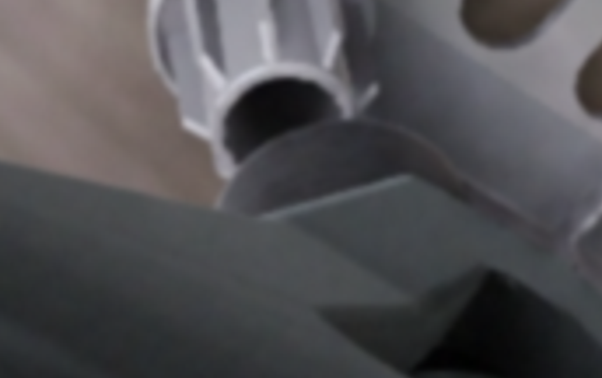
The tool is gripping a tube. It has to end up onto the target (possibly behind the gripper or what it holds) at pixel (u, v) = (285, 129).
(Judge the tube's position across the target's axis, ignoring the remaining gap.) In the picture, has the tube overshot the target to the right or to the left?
It has overshot to the right.
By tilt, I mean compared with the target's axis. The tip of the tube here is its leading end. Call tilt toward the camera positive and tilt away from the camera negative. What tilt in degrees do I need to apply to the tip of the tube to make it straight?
+5.1°
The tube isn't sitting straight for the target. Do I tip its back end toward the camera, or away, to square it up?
Away
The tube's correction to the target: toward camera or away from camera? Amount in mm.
Toward camera, 1.3 mm.
